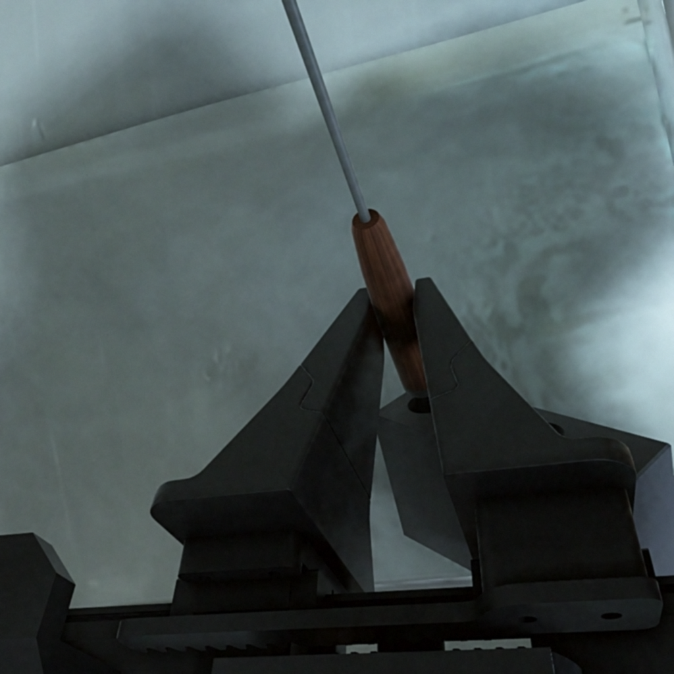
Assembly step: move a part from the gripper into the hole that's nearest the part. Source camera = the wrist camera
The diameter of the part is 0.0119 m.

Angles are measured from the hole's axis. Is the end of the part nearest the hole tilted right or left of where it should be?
right
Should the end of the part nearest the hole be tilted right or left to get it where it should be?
left
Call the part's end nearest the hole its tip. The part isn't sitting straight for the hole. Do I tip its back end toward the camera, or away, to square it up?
Away
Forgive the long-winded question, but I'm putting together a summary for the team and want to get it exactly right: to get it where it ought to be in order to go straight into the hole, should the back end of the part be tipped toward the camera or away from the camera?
Away
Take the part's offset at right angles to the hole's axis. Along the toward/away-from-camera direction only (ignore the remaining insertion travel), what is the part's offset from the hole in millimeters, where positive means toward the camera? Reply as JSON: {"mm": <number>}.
{"mm": -2}
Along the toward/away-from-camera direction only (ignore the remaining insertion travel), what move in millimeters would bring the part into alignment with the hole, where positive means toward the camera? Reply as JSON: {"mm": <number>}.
{"mm": 2}
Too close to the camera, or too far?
Too far.
